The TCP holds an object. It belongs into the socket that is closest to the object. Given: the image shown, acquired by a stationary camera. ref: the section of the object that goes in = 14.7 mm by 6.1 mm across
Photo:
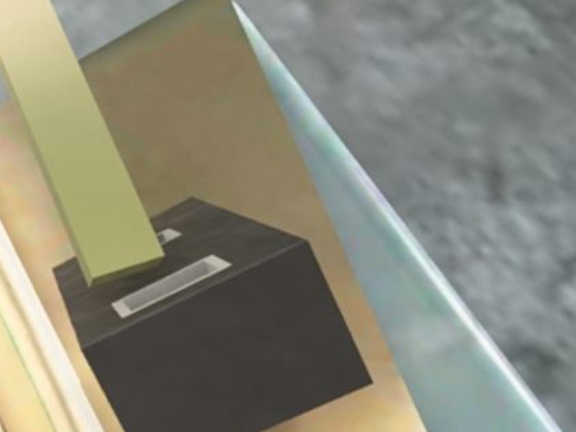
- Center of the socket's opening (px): (168,285)
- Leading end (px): (126,273)
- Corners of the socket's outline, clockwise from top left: (121,300), (205,259), (219,268), (129,312)
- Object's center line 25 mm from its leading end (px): (79,165)
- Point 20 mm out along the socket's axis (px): (122,194)
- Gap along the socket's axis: 4.8 mm
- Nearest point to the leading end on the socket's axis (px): (157,263)
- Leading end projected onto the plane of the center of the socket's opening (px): (137,294)
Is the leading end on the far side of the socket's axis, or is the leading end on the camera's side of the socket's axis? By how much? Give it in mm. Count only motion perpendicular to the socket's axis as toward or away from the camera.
3.0 mm to the far side
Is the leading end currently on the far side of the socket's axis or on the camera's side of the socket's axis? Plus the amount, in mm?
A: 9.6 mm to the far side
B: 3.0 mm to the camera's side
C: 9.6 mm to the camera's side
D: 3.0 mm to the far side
D
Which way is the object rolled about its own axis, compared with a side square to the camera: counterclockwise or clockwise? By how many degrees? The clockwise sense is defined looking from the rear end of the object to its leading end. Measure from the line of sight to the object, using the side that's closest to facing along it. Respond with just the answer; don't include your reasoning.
13° counterclockwise
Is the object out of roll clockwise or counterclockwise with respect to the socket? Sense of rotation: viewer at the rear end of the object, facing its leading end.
Counterclockwise
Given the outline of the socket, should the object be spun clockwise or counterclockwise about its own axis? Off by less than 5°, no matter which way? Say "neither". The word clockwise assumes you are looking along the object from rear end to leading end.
Clockwise
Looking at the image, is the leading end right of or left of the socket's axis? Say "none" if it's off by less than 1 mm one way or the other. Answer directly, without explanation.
Left
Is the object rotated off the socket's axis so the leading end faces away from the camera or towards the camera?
Towards
